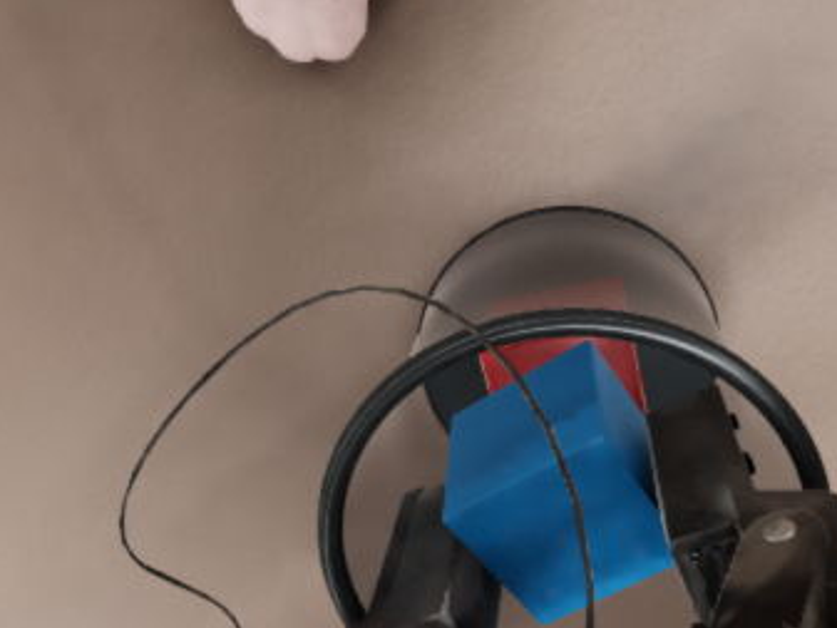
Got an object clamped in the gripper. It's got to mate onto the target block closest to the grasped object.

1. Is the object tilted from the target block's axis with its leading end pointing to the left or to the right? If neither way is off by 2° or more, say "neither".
Left
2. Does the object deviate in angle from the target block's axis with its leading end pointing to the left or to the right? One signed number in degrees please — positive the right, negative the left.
-3
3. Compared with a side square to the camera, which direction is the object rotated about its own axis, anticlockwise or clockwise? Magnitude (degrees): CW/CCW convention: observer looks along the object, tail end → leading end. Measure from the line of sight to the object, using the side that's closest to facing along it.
Anticlockwise, 28°
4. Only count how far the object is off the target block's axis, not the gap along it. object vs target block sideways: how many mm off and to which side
1.6 mm, left
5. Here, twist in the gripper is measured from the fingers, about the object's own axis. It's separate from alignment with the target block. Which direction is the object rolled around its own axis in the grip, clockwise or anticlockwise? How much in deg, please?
Anticlockwise, 11°
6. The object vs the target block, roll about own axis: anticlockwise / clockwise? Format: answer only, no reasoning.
Anticlockwise
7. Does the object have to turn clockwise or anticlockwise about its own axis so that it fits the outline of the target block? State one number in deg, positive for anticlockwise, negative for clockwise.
-20
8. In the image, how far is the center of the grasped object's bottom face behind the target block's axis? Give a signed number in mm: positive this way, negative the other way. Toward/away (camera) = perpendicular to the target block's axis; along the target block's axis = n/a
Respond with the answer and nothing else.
-0.4
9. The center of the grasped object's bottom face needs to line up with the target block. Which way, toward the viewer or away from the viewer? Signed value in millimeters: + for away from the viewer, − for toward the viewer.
0.4
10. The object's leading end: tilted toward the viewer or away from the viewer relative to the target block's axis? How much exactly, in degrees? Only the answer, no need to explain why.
Toward, 8°
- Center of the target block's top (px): [568, 405]
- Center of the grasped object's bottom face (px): [561, 433]
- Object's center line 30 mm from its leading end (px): [569, 523]
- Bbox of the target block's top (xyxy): [476, 319, 655, 482]
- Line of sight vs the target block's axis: 25°
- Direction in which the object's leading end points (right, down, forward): [-0.03, -0.61, 0.79]
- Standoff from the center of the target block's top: 15.1 mm
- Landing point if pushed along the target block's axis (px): [561, 403]
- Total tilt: 9°
